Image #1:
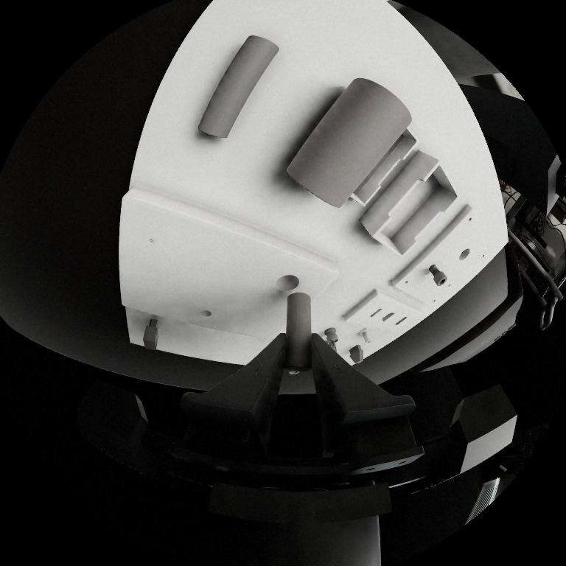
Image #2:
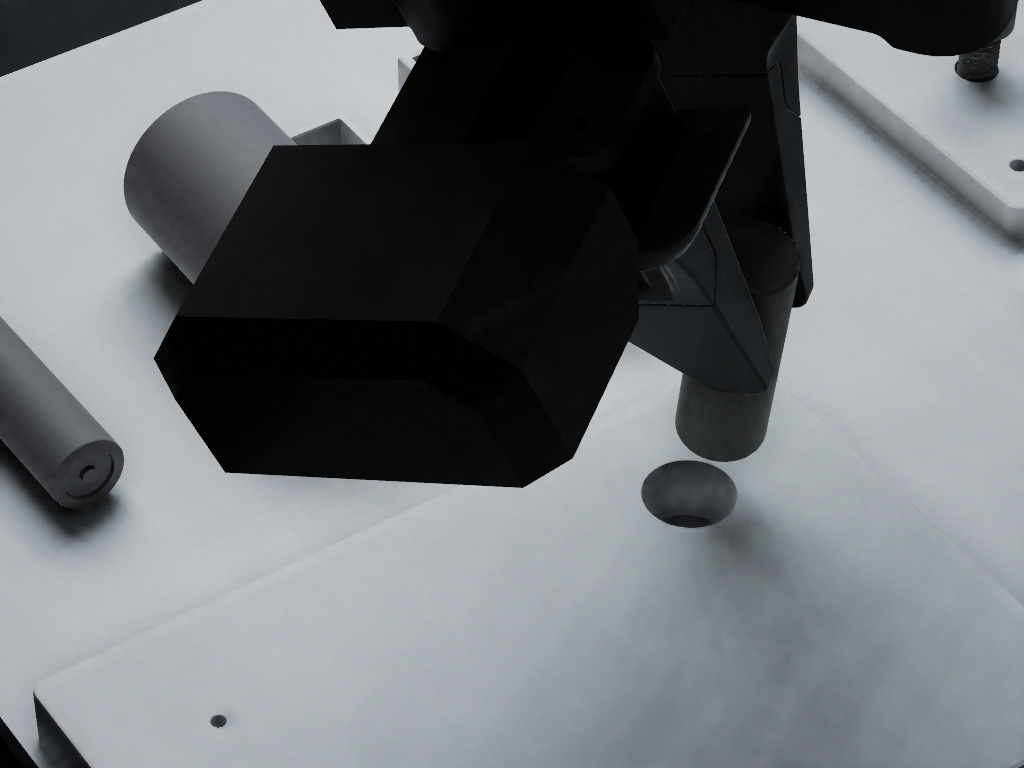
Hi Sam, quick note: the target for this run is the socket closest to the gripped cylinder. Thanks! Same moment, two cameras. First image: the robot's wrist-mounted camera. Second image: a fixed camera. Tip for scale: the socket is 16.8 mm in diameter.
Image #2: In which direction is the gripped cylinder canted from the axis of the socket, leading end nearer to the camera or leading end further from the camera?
Further
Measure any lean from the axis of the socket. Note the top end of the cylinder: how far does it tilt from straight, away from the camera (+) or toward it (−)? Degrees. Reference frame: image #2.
-12.1°
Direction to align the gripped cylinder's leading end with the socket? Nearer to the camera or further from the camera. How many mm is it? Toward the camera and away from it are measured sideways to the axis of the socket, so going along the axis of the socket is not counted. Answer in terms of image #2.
Nearer, 5.0 mm
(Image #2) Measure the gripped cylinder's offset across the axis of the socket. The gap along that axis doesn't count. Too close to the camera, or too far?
Too far.
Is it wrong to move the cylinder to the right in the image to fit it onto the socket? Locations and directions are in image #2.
Yes
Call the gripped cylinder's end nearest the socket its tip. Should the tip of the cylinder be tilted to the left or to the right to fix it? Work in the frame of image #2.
The tip should be tilted to the right.
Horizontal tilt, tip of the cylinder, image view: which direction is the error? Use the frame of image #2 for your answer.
Left
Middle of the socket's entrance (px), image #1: (287, 283)
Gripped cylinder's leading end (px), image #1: (299, 298)
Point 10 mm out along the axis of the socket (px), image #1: (289, 294)
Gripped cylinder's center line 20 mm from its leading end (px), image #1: (298, 324)
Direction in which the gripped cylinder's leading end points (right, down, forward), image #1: [0.04, -0.82, 0.57]
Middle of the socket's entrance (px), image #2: (689, 493)
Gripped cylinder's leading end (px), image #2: (720, 425)
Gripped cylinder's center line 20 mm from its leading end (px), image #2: (732, 359)
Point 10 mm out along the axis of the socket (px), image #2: (691, 452)
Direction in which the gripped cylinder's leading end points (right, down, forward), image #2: [-0.05, 0.57, 0.82]
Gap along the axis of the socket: 12.2 mm
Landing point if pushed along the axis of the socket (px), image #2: (717, 475)
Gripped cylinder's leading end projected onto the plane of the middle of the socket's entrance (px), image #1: (296, 285)
